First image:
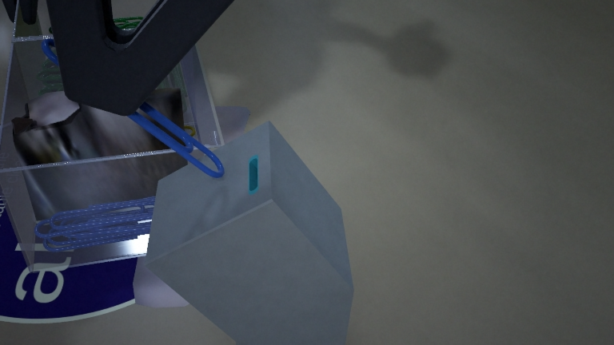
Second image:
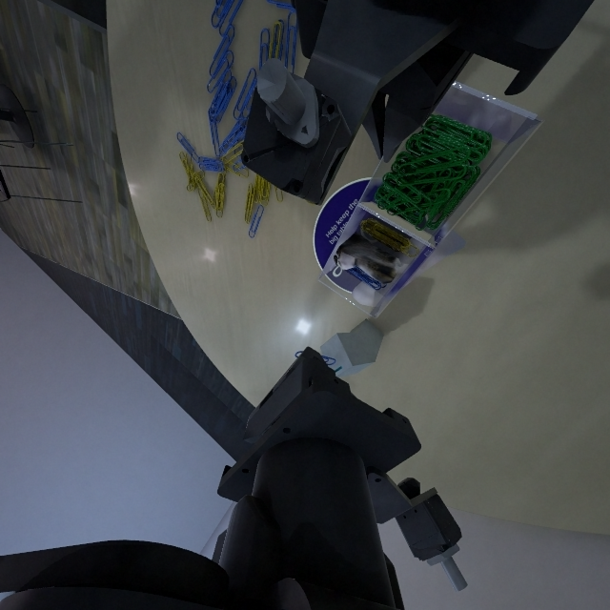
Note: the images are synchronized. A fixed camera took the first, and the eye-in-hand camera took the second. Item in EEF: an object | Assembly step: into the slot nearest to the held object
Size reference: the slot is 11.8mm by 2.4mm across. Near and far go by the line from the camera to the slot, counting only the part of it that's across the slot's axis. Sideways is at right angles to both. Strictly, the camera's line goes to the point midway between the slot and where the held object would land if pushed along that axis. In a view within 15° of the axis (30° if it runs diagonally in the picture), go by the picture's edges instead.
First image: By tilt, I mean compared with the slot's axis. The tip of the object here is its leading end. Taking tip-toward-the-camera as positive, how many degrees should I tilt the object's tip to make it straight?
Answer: -12 degrees
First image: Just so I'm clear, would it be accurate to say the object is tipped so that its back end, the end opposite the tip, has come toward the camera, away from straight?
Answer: No
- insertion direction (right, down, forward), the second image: [0.77, 0.07, 0.63]
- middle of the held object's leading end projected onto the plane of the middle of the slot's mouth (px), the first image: [231, 181]
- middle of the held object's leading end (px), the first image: [223, 173]
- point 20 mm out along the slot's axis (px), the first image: [203, 118]
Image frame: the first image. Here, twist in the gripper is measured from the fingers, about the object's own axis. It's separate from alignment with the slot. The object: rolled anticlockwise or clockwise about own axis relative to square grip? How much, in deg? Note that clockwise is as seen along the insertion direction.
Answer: clockwise, 6°
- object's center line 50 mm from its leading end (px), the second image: [296, 353]
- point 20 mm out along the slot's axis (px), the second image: [324, 371]
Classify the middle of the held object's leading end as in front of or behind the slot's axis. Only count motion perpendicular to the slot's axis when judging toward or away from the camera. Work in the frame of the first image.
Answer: behind
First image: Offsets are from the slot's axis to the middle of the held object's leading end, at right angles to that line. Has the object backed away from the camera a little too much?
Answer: Yes
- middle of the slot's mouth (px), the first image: [253, 174]
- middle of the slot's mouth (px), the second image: [338, 369]
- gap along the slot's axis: 3.1 mm
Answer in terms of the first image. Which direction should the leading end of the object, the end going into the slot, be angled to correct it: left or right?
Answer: left
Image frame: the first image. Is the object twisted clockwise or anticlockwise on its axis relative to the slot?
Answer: anticlockwise
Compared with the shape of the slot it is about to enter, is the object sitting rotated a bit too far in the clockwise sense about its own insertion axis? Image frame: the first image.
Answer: No
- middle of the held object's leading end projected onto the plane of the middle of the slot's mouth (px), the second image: [336, 362]
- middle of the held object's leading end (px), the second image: [334, 362]
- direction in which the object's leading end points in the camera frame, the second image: [0.77, 0.33, 0.55]
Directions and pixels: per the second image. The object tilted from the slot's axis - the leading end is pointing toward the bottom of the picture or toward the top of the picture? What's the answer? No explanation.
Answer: down
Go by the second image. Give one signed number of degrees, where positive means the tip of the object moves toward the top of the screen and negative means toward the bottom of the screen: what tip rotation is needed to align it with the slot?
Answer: 16
